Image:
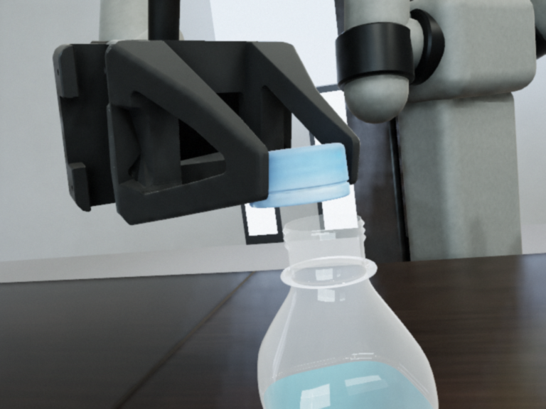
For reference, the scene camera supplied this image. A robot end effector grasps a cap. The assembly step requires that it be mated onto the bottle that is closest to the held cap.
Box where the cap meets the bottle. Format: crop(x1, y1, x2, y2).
crop(140, 40, 400, 300)
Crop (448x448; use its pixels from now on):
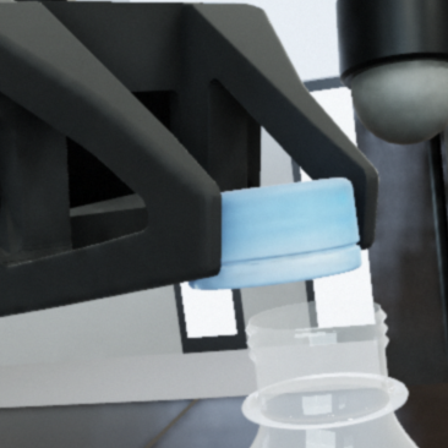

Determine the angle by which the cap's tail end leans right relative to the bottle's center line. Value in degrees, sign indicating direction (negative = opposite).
0

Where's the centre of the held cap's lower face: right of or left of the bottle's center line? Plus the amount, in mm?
6.3 mm left

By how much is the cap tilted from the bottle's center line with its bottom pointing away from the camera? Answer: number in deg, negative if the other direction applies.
-4

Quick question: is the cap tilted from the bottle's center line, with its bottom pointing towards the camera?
Yes

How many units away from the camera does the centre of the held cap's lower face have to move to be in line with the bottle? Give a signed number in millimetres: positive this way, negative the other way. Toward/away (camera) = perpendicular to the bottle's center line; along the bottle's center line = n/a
12.0

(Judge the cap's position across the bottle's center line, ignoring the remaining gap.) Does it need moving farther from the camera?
Yes.
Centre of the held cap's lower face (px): (275, 277)
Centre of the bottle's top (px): (314, 316)
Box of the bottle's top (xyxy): [245, 301, 385, 333]
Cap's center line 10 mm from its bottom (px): (268, 220)
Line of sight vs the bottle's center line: 79°
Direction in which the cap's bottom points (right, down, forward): [0.13, 0.99, 0.09]
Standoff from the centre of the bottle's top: 10.3 mm
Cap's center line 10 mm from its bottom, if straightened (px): (268, 220)
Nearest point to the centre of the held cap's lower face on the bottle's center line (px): (308, 263)
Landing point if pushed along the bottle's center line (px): (282, 333)
